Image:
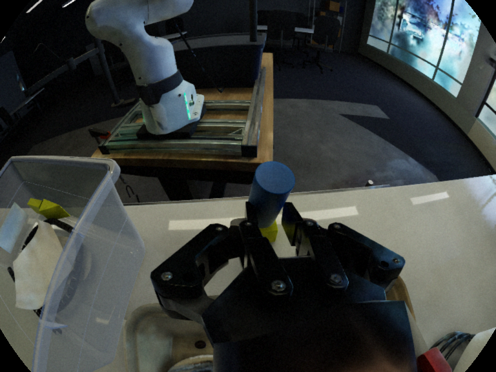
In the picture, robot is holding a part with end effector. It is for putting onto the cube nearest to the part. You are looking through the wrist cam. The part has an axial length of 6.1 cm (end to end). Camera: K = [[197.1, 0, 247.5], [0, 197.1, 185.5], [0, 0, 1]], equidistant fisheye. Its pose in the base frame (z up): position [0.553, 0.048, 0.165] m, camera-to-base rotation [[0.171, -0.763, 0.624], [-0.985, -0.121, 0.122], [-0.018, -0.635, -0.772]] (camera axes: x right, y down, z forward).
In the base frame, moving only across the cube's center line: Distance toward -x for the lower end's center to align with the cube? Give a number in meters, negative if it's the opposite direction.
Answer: 0.004
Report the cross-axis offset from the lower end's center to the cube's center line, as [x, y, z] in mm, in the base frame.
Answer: [-3.9, -1.4, 0.0]
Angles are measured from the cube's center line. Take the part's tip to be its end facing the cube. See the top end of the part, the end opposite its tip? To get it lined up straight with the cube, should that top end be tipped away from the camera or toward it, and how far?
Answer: Away from the camera, 4.1 degrees.
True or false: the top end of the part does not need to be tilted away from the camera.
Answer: False
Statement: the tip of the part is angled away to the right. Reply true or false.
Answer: false
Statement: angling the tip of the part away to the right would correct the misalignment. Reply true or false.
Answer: true
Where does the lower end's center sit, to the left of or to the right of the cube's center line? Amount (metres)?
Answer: left, 0.001 m
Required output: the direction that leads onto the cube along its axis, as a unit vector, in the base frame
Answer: [0.00, 0.00, -1.00]
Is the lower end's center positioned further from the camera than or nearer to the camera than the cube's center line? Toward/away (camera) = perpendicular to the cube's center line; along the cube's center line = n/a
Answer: further
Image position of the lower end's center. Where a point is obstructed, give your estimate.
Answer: (260, 214)
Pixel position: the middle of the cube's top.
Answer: (261, 219)
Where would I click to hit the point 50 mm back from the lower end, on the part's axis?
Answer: (273, 185)
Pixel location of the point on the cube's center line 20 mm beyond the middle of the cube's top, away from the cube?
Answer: (262, 208)
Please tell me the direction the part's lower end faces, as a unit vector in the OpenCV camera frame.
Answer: [-0.13, 0.56, 0.82]
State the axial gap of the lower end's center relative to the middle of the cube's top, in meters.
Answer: 0.004 m
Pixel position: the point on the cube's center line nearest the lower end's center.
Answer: (261, 217)
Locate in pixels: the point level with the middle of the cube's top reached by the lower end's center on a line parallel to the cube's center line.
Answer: (260, 216)
